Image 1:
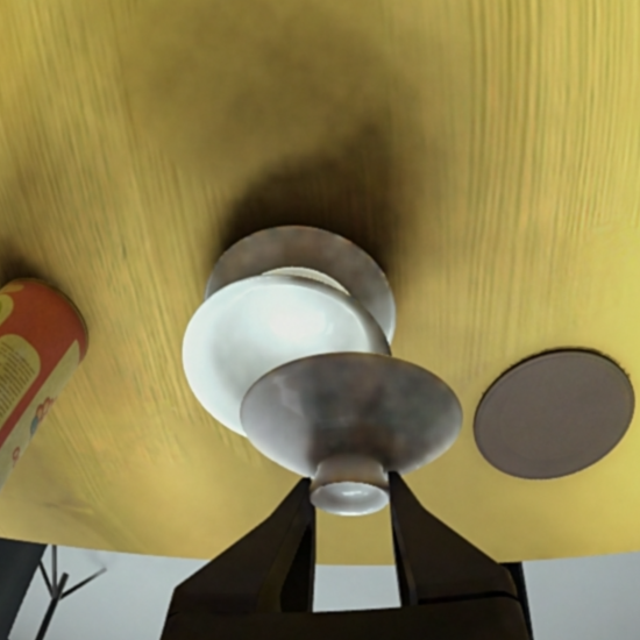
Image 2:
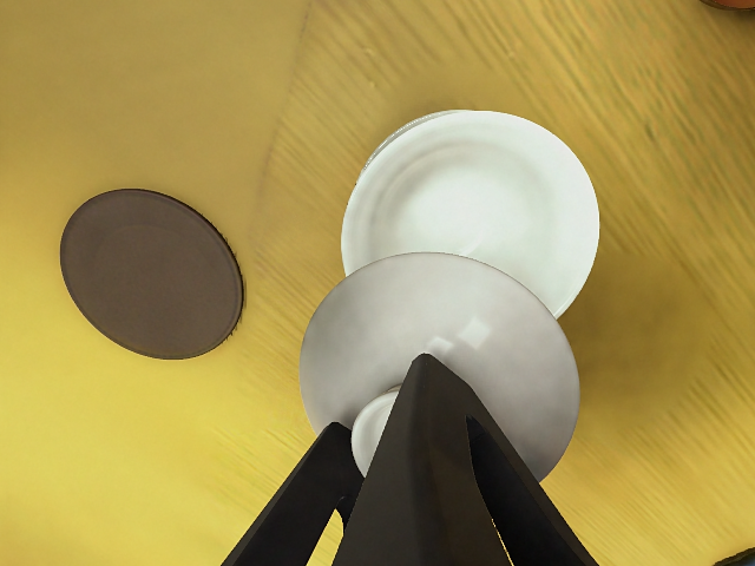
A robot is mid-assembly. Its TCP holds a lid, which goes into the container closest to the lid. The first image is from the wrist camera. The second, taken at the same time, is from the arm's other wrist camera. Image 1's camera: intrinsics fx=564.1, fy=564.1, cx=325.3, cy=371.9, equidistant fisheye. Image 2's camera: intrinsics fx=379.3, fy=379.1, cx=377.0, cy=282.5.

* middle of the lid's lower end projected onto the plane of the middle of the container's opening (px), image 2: (420, 317)
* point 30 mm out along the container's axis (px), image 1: (275, 418)

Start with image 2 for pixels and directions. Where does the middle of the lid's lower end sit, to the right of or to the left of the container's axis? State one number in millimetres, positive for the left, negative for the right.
22.2

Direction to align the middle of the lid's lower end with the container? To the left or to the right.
right
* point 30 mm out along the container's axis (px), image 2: (483, 281)

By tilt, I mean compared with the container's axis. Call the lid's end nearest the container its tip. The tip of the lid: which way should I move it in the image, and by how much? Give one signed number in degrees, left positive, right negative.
7.3°

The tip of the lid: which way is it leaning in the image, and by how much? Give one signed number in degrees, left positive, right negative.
-7.3°
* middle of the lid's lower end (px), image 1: (351, 422)
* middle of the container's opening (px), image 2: (466, 249)
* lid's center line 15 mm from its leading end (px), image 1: (350, 461)
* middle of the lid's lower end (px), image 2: (427, 387)
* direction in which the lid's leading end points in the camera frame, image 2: [0.24, -0.19, 0.95]
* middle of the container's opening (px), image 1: (286, 370)

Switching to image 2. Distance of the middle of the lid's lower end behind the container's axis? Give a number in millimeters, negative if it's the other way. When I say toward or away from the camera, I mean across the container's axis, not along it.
20.8

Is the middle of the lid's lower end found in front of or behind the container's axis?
behind

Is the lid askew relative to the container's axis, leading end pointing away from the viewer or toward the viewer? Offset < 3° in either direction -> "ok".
away

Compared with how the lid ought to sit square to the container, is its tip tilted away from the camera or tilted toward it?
Away from the camera
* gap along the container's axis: 42.2 mm
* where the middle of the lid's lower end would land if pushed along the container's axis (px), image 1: (356, 350)

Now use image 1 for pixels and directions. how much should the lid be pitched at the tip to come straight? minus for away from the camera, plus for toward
-14.4°

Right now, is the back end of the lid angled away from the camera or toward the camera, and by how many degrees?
Away from the camera, 14.4 degrees
